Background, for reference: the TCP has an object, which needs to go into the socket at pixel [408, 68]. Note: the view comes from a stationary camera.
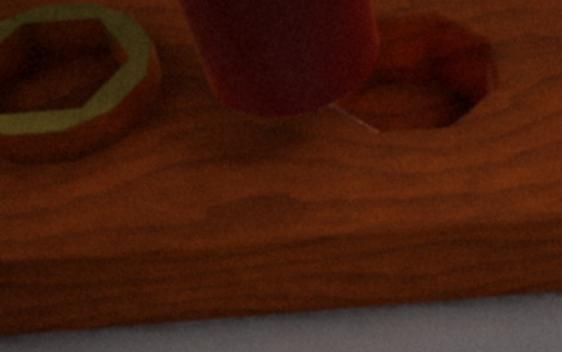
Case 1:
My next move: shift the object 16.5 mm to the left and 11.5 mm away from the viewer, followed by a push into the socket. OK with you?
No. That move goes the wrong way. Tilt the object's back end 6° to the right, pivoting on its bottom. Shift the object 16.5 mm to the right and 11.5 mm away from the viewer. Then slide it straight in.
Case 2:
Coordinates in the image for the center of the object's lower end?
(294, 62)
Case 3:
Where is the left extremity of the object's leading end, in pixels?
(209, 76)
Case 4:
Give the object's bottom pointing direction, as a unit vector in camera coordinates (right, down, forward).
[0.13, 0.59, 0.80]
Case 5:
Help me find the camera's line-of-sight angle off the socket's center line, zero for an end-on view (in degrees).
50
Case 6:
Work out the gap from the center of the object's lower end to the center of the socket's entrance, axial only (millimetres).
12.6
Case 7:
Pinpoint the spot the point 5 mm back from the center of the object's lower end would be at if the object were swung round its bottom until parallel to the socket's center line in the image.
(289, 32)
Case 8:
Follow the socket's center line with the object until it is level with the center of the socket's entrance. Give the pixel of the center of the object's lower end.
(305, 129)
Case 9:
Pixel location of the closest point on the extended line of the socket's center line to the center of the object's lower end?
(405, 0)
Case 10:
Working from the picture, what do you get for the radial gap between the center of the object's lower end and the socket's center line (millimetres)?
20.1
